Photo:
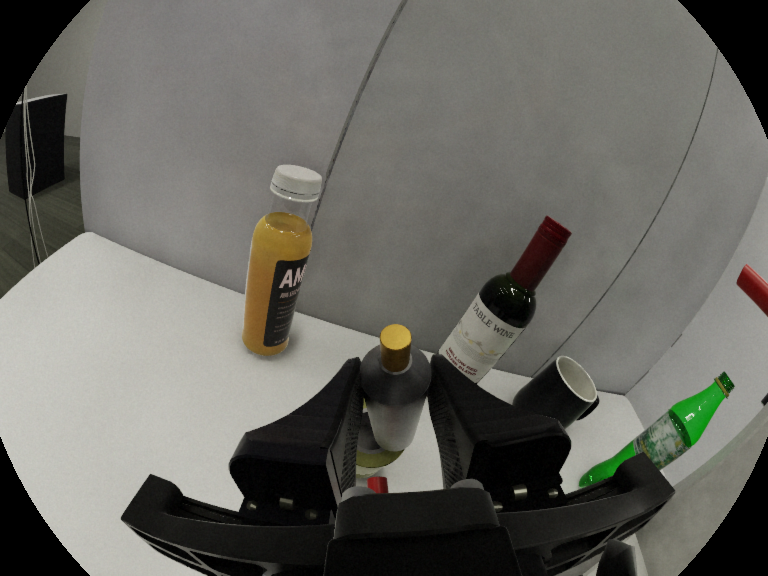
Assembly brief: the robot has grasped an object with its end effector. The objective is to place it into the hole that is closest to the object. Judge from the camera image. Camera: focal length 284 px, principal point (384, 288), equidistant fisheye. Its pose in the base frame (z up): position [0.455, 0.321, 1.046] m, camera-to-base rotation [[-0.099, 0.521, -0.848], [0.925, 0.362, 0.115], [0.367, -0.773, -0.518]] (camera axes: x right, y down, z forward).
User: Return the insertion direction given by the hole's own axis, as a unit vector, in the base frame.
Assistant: [-0.25, 0.15, -0.96]
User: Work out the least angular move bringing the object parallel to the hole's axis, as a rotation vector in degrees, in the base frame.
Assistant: [-12, -2, 3]
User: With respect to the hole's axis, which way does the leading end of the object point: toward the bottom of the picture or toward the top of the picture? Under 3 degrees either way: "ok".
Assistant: ok
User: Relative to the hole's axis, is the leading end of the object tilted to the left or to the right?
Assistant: Right
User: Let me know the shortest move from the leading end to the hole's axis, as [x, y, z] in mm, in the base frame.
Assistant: [0.3, -15.4, -2.5]
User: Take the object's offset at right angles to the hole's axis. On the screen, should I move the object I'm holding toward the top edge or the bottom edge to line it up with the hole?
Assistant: top
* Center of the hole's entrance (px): (371, 430)
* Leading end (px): (394, 432)
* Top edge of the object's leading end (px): (394, 414)
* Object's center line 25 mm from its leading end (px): (394, 423)
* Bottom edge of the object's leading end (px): (394, 451)
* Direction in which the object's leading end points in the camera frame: [0.03, 0.68, 0.73]
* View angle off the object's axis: 14 degrees
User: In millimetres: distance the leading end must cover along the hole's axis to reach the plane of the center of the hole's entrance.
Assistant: Can't tell exactly from this far: about 0 to 12 mm. A closer look would settle it.
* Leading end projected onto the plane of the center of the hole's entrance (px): (392, 434)
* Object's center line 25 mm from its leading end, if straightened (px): (403, 423)
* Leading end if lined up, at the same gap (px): (372, 428)
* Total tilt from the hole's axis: 12 degrees
